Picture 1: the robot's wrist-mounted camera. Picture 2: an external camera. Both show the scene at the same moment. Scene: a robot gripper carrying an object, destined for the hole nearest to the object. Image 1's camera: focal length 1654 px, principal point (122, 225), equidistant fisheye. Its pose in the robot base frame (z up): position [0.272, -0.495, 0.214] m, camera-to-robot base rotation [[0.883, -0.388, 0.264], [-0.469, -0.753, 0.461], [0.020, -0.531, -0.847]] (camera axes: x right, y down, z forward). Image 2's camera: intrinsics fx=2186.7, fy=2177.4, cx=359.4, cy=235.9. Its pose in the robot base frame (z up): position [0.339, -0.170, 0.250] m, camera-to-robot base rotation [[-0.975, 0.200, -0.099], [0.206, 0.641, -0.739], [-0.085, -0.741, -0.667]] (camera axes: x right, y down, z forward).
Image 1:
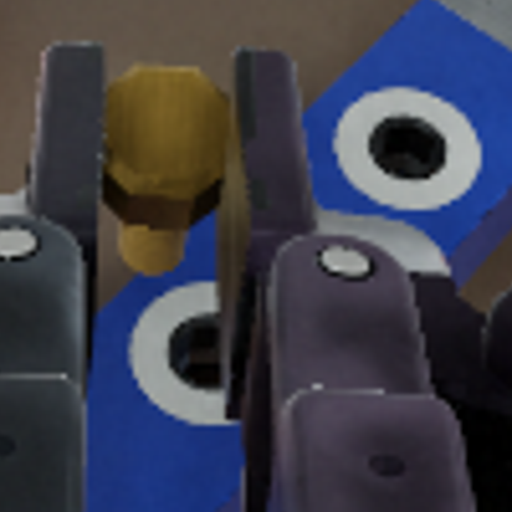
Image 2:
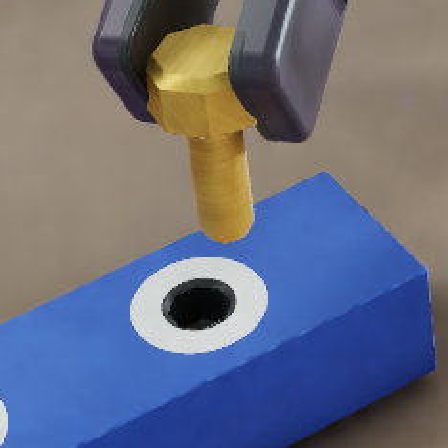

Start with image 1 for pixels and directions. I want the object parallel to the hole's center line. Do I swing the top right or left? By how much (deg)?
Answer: left, 1 deg
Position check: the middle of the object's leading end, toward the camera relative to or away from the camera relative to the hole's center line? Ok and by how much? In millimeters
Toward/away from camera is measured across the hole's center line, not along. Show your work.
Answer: Image 1: lower end at (151, 252), hole at (210, 351)
Image 2: lower end at (227, 231), hole at (199, 304)
Let g be the gap along the axis, d the offset away from image 1's camera, and s the offset to the right in image 1
s ≈ -8.6 mm
In image 1 it looks 10.9 mm out along the axis: 0.47 g + 0.88 d + 0.04 s = 10.9
In image 2 it looks 9.6 mm out along the axis: 0.73 g - 0.57 d + 0.37 s = 9.6
Solving: g = 19.4 mm, d = 2.4 mm
Final answer: away, 2.4 mm
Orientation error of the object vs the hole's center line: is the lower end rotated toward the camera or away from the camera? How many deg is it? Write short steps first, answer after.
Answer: If it were straight, the object would be seen about 31° from end-on
It's seen about 26° from end-on
Its top leans 31 - 26 = 5° toward the camera, so its lower end points away from the camera
Final answer: away, 5 deg
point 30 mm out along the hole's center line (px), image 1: (227, 230)
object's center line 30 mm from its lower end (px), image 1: (164, 126)
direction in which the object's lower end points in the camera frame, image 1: [-0.03, 0.46, 0.89]
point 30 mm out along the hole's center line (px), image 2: (171, 153)
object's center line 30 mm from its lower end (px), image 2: (204, 55)
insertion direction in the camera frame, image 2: [0.08, 0.74, 0.67]
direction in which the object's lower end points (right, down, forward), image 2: [0.07, 0.80, 0.60]
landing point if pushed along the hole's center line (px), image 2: (243, 327)
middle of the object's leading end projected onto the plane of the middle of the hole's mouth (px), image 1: (146, 328)
